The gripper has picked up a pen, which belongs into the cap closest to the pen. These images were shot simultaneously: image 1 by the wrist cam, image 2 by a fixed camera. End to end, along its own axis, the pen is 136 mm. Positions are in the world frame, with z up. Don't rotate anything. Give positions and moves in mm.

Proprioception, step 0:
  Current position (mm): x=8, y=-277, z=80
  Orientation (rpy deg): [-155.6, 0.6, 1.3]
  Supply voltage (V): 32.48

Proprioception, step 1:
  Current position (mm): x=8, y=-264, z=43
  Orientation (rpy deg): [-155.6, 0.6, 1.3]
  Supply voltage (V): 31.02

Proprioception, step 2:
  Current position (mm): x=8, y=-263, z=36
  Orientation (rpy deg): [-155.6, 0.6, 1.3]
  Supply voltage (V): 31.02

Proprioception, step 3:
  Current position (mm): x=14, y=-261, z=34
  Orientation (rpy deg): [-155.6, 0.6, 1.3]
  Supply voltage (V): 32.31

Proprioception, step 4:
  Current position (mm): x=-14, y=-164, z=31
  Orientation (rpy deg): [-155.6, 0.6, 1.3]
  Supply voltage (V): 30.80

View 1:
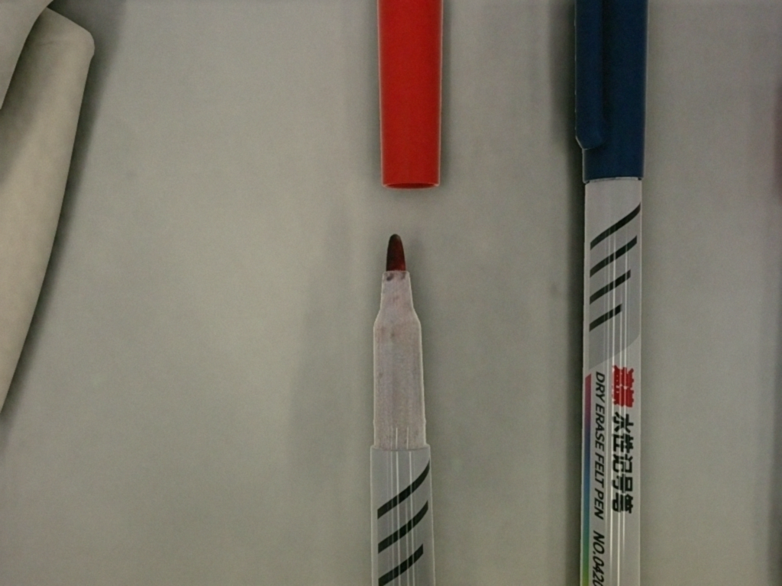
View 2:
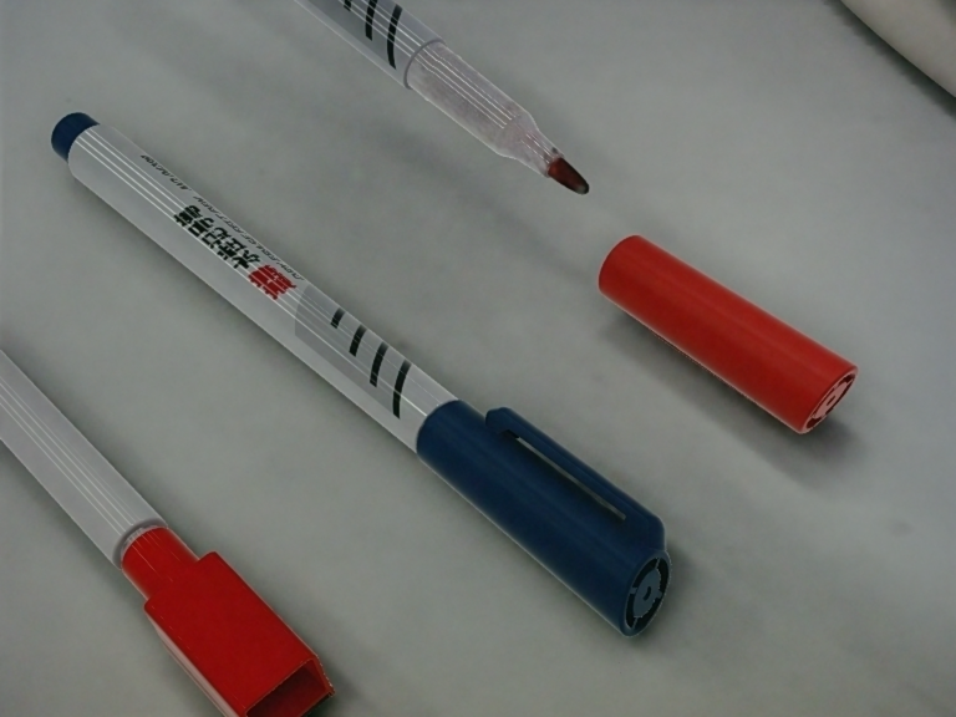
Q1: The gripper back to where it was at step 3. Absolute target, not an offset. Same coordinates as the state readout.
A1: x=14, y=-261, z=34

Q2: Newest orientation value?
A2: [-155.6, 0.6, 1.3]
